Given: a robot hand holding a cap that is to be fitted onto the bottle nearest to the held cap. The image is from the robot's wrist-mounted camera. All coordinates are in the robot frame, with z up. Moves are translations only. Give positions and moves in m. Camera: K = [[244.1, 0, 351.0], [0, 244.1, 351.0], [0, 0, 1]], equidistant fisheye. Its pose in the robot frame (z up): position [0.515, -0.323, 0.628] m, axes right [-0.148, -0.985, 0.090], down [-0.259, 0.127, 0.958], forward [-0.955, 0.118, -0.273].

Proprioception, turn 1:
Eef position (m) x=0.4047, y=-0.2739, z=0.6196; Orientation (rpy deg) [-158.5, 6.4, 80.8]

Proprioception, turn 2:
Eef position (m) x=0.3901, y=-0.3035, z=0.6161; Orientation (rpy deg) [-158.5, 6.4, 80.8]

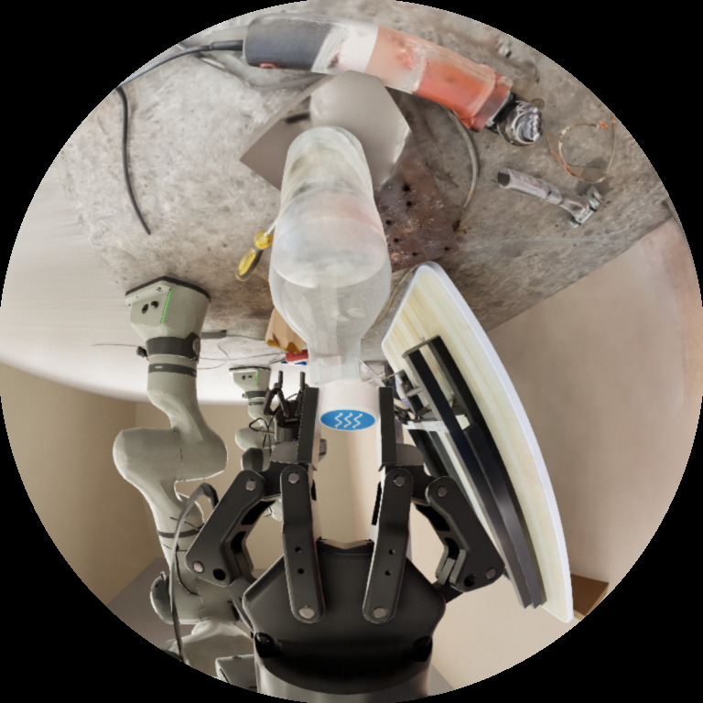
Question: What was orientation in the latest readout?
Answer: [-158.5, 6.4, 80.8]

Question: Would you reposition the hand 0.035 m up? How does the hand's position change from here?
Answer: x=0.0000, y=0.0000, z=0.0350
